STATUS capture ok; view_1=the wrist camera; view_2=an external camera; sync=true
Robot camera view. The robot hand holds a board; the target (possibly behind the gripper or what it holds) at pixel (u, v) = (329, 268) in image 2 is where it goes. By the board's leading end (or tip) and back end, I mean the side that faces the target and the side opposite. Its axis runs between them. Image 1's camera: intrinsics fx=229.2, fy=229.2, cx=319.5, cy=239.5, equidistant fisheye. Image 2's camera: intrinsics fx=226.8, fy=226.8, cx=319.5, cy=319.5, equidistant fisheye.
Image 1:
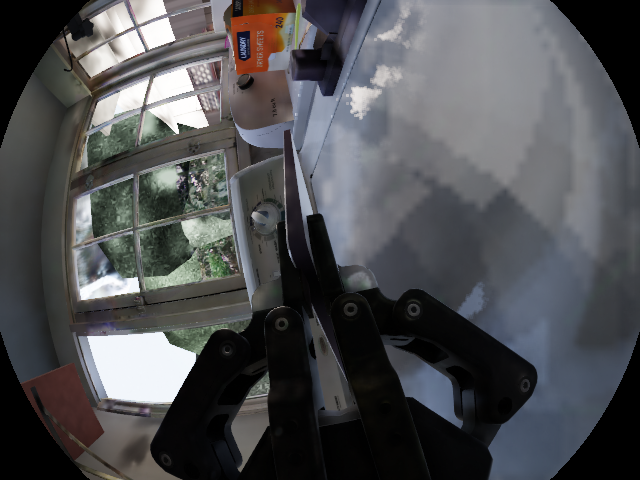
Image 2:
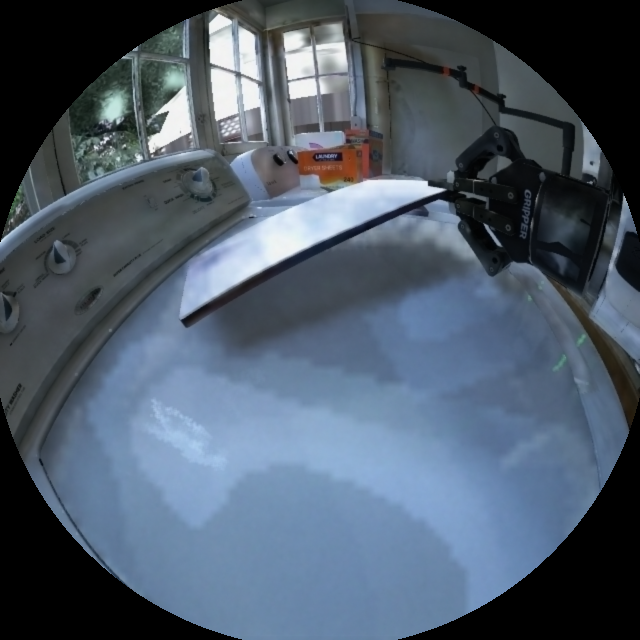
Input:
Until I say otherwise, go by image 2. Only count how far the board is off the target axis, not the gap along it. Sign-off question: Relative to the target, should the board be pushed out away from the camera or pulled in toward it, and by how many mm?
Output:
In toward the camera, 35 mm
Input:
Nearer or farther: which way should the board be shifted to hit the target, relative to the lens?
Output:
Nearer
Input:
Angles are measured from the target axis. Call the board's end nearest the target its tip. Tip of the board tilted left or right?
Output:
Right
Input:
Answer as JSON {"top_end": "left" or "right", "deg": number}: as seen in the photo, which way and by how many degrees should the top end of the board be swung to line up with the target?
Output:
{"top_end": "right", "deg": 13}
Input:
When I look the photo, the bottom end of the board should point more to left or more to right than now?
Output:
left
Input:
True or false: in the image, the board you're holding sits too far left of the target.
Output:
True
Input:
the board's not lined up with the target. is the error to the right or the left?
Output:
to the left
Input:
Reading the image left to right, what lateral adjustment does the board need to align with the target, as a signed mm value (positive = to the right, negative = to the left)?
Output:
+8 mm
